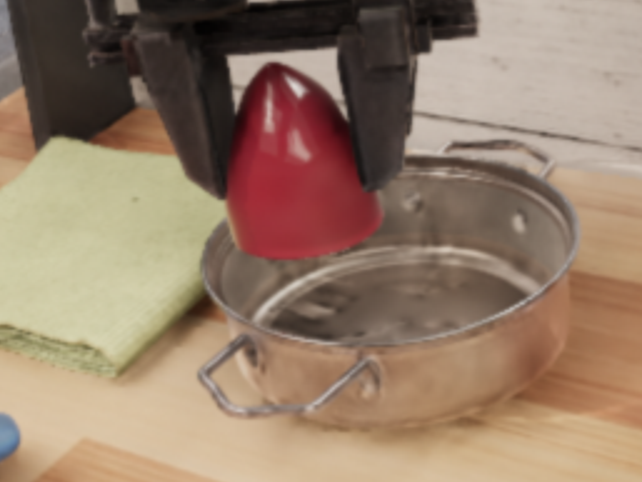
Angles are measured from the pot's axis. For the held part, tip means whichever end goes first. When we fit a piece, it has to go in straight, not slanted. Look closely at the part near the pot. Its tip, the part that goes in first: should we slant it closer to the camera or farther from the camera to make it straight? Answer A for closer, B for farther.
B

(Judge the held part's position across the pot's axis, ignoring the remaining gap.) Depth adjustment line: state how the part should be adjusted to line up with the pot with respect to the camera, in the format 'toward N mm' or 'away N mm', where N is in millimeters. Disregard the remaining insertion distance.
toward 9.8 mm

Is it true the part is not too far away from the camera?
No

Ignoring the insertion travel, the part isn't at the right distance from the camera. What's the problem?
It's too far from the camera.

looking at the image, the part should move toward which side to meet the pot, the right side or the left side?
the right side
